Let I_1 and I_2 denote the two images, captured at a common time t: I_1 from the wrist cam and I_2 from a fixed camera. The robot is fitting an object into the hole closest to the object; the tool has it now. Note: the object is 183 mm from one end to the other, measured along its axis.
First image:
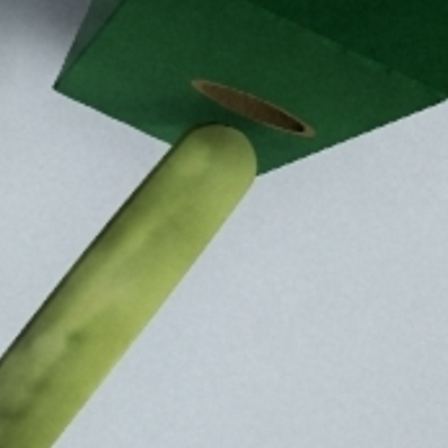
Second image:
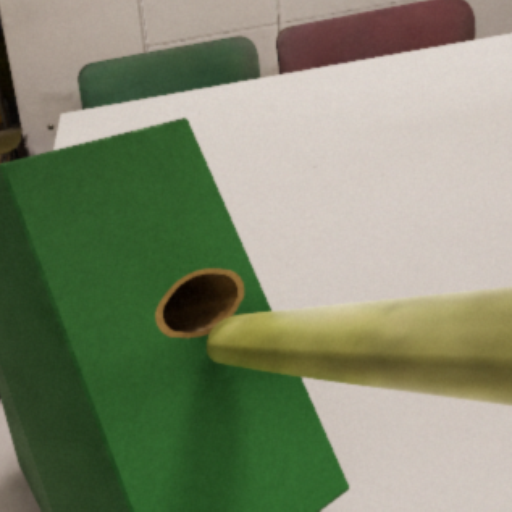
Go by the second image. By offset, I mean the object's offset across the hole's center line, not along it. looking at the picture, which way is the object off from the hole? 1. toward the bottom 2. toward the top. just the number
1

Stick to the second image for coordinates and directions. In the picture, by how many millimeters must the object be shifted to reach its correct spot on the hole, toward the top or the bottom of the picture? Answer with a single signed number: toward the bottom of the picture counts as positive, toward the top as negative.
-6.4 mm

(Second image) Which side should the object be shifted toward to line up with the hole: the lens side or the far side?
the lens side

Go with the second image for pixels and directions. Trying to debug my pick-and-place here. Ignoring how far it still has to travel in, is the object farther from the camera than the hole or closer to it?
Farther

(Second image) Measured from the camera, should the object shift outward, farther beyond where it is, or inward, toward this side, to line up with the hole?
Inward

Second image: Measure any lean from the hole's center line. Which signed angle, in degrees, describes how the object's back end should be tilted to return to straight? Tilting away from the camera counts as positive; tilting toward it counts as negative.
+14°

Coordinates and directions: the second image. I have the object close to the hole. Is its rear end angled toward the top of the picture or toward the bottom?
Bottom

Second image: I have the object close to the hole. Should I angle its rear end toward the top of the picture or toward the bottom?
Top
